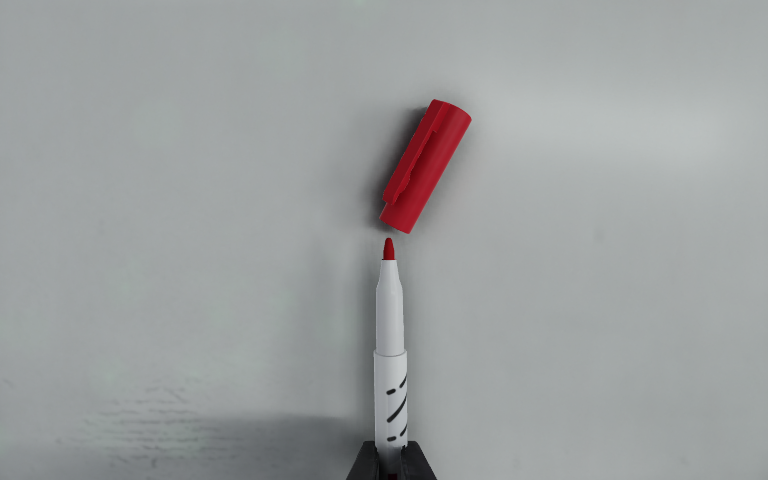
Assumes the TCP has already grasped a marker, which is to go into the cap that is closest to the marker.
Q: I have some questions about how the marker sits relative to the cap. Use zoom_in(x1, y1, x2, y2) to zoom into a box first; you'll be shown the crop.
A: zoom_in(290, 210, 450, 370)
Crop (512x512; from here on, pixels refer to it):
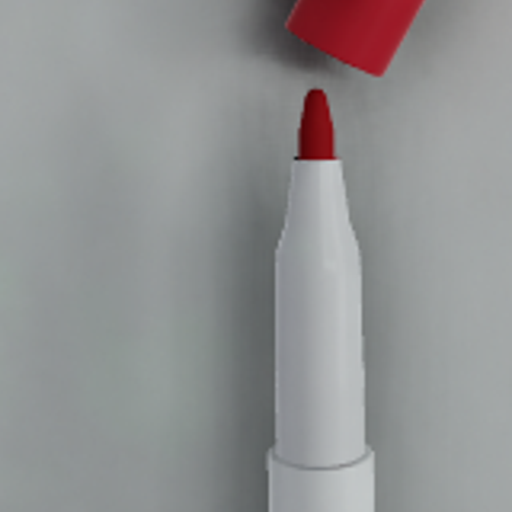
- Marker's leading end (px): (315,87)
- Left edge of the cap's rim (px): (290,30)
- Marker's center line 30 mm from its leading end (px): (319,398)
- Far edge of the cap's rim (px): (335,49)
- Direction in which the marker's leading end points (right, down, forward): [-0.01, -0.99, -0.10]
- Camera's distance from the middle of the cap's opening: 13.5 cm
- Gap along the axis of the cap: 3.2 mm
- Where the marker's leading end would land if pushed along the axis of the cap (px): (331,57)

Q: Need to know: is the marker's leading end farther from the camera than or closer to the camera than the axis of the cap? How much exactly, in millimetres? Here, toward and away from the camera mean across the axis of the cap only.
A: Unclear from this view: probably between 18.0 mm closer and 0.0 mm. I'd look again from closer, or from another side.

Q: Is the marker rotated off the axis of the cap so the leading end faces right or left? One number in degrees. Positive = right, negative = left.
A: -28
